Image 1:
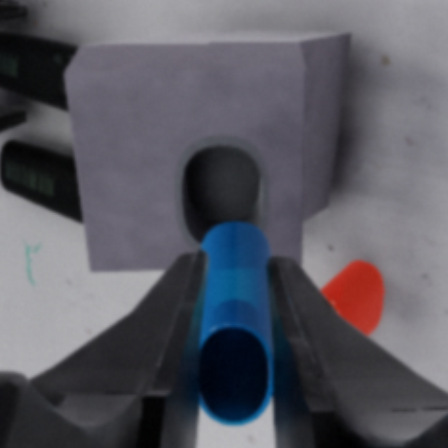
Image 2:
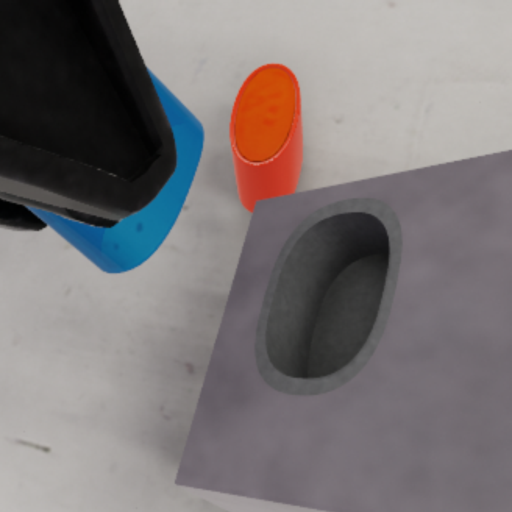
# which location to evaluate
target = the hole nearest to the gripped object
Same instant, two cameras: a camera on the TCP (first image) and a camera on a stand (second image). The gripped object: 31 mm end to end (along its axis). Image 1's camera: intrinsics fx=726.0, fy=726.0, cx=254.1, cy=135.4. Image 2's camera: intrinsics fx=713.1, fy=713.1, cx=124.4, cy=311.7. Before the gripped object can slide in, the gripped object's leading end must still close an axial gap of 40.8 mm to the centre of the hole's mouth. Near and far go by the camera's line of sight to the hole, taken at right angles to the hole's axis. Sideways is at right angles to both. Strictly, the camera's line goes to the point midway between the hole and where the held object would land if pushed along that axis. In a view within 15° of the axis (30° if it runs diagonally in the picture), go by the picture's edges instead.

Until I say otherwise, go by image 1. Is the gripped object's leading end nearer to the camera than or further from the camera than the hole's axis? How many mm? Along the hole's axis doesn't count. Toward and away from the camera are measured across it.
nearer, 5.6 mm
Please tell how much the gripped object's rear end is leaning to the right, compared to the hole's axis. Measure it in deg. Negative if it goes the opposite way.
-1
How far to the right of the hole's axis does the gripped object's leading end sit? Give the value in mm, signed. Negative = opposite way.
3.6
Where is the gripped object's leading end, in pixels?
(236, 271)
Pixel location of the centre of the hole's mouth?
(222, 199)
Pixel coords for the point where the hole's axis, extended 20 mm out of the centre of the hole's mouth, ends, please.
(221, 239)
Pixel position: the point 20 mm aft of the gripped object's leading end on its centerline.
(234, 335)
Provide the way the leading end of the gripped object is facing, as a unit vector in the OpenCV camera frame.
[-0.01, -0.47, 0.88]
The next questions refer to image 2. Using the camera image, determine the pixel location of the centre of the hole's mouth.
(325, 292)
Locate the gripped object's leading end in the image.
(149, 193)
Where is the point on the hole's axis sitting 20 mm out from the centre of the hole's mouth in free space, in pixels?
(261, 233)
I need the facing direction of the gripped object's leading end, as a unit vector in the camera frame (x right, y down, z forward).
[0.65, 0.49, 0.59]
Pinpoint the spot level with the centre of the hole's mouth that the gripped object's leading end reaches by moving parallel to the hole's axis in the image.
(299, 320)
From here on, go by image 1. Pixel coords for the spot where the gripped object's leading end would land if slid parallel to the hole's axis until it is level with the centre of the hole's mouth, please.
(235, 181)
